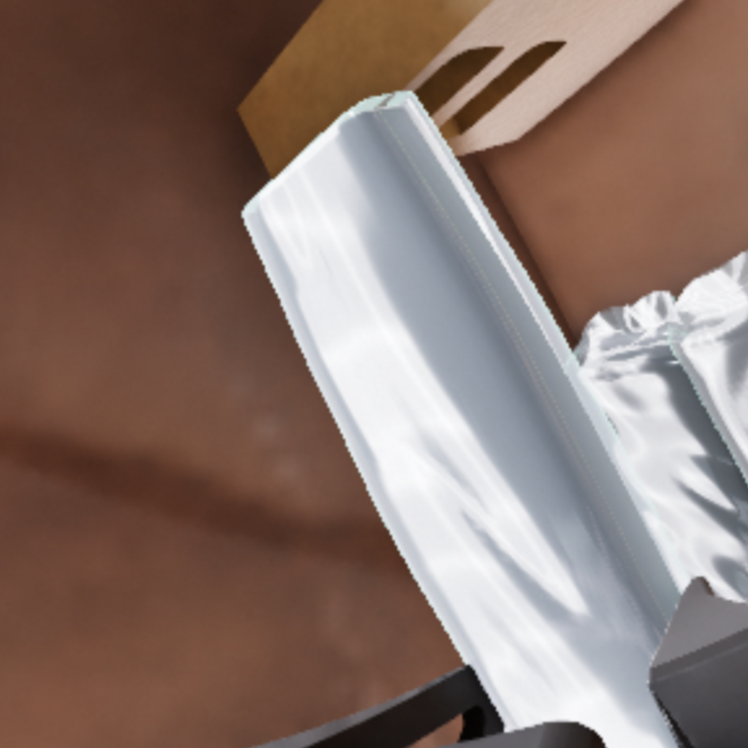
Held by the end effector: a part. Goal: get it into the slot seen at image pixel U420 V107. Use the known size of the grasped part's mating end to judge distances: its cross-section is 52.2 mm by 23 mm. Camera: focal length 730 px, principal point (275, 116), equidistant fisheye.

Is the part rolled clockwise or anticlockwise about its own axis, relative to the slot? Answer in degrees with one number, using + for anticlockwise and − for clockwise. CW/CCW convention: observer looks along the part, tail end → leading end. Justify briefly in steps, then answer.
Across its leading end, its midline runs from (261, 209) to (389, 92)
Matched to the slot, that would run from (268, 207) to (383, 93)
So it's rolled about 5° clockwise
=> -5
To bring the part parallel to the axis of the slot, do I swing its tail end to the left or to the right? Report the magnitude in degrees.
Left, 1°
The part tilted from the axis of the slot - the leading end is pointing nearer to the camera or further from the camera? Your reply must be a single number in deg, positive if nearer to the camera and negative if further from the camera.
2
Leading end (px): (319, 156)
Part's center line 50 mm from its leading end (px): (426, 343)
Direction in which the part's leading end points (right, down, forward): [-0.46, -0.82, 0.34]
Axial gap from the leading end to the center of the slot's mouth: 5.6 mm
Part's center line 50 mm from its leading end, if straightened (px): (421, 346)
